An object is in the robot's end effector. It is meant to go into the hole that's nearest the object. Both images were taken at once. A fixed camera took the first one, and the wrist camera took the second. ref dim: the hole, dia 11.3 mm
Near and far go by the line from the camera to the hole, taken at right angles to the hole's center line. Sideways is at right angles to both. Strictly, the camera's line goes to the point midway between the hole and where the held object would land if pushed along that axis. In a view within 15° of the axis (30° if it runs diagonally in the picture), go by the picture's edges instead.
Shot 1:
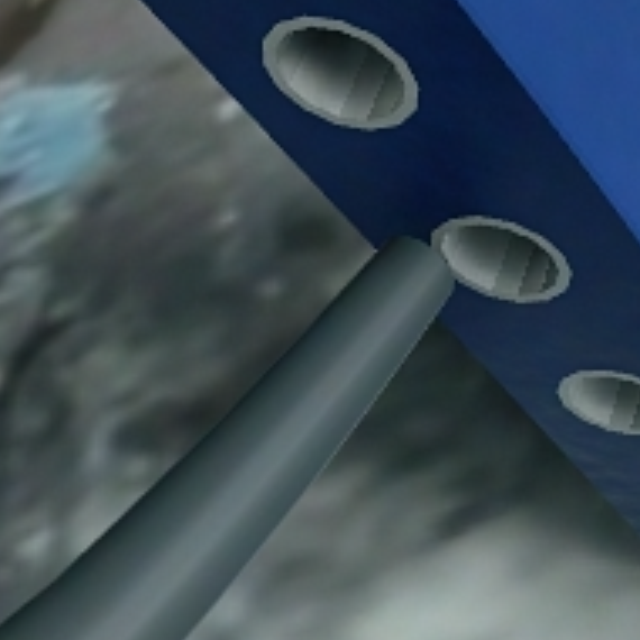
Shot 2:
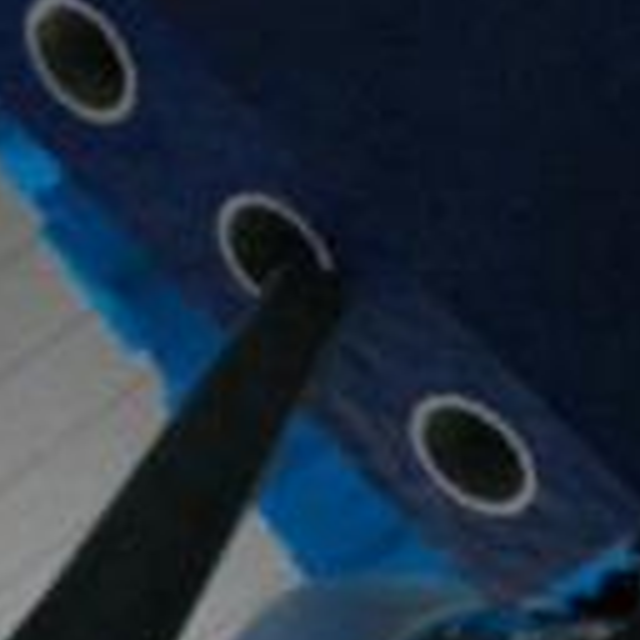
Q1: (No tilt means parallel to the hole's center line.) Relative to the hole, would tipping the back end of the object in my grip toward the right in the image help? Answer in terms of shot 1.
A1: Yes
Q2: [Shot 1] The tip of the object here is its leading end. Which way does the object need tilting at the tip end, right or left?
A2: Left
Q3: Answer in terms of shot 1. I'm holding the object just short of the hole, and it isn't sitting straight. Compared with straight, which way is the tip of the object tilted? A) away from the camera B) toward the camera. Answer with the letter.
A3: A
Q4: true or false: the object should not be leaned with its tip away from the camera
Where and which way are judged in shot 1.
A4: true
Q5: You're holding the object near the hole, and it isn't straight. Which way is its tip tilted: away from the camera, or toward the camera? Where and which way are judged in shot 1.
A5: away
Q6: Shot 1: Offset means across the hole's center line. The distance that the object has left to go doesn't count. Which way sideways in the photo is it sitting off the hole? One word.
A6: left
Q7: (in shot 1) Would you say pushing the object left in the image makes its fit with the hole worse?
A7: Yes
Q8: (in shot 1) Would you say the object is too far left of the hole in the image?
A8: Yes
